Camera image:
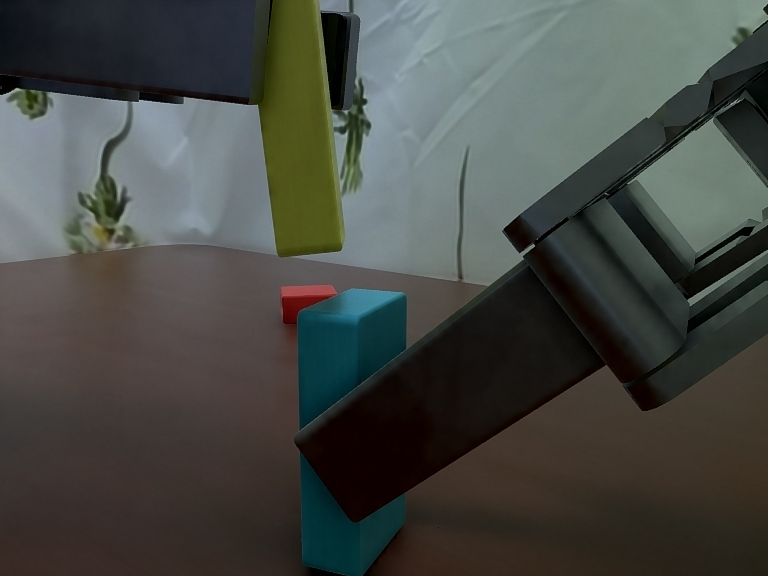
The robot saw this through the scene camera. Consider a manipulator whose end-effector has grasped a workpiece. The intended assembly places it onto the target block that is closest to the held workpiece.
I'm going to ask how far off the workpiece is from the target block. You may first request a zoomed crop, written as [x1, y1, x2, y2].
[70, 0, 490, 420]
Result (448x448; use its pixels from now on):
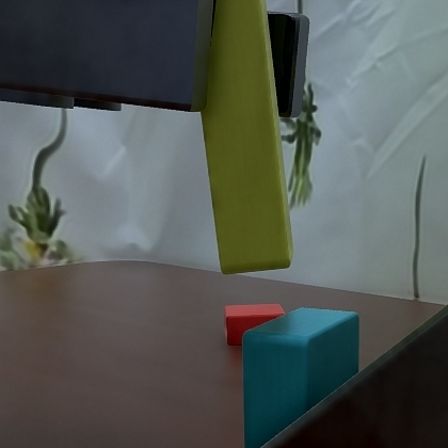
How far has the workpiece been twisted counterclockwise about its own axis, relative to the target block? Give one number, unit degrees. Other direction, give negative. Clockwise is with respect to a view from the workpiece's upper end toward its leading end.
+24
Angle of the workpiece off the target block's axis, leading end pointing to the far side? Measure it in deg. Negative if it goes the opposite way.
-2
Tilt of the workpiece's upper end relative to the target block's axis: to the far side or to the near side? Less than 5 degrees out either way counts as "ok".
ok
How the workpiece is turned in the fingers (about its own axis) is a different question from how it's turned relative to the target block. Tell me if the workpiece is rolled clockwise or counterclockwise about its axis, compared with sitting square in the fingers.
counterclockwise
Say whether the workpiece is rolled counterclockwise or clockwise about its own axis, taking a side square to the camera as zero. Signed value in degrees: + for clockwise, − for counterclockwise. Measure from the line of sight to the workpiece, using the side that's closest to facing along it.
+4
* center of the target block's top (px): (304, 320)
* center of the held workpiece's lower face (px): (260, 264)
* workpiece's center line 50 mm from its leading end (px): (230, 11)
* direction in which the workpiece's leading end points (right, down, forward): [0.10, 0.98, 0.16]
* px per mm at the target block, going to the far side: 1.0
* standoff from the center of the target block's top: 11.7 mm
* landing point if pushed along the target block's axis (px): (262, 320)
